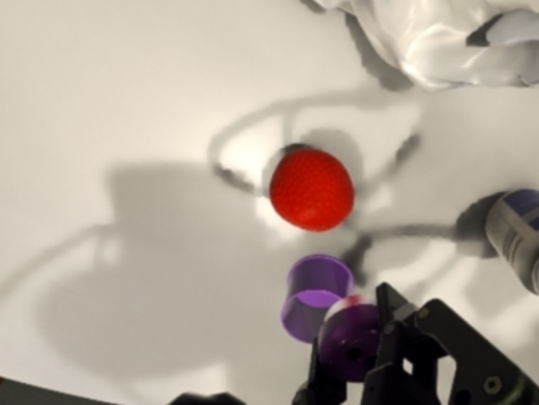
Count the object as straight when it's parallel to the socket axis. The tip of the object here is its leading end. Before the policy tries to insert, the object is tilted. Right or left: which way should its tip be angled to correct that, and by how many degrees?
Right, 4 degrees

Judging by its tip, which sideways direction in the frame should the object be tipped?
Right

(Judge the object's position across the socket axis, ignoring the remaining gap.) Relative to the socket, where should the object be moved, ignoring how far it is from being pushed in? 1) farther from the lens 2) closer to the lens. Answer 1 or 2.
1

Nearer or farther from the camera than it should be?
nearer

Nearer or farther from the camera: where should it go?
farther

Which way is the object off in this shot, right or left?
It's off to the right.

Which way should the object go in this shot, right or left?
It should go left.

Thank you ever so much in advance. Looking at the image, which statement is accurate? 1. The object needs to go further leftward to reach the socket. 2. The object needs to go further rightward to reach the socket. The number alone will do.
1

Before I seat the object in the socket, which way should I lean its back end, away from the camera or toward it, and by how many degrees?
Toward the camera, by 3 degrees.

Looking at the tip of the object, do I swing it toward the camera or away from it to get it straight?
Away

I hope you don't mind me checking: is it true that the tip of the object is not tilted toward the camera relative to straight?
No
